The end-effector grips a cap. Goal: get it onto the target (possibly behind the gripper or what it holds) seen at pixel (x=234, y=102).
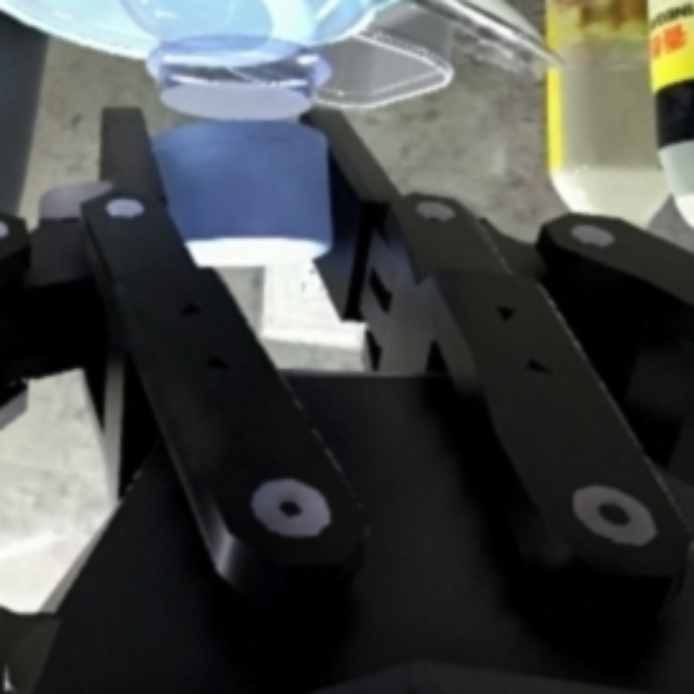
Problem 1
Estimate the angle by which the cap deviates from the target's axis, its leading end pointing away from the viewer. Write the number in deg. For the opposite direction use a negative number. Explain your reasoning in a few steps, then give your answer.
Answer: If it were straight, the cap would be seen about 77° from end-on
It's seen about 75° from end-on
Its back end leans 77 - 75 = 2° toward the viewer, so its leading end points away from the viewer
Answer: 2
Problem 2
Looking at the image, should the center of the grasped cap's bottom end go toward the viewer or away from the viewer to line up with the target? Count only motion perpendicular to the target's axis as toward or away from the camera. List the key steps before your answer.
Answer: Leading end at (233, 144), target at (234, 102)
Gap along the axis ≈ 6.4 mm
Pushed straight on, it lands at (235, 108)
Its miss has a component of 5.5 px away from the viewer
Scale that way ≈ 1.53 px/mm
Offset = 5.5 / 1.53 = 3.6 mm
Answer: toward
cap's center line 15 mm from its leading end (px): (238, 232)
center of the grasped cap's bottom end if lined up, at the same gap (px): (232, 139)
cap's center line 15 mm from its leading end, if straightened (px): (228, 232)
